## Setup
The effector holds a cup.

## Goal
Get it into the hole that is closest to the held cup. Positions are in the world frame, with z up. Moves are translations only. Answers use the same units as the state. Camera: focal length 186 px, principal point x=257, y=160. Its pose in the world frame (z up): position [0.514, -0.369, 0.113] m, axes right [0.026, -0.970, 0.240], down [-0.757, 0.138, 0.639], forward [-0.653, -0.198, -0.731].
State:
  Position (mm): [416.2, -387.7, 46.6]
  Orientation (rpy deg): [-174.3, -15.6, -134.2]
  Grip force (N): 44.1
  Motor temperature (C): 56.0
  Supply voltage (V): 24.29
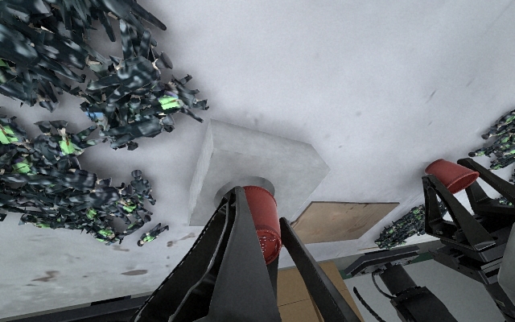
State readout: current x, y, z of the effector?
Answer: [416.2, -387.7, 46.6]

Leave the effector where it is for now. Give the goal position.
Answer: [416.2, -387.7, 46.6]
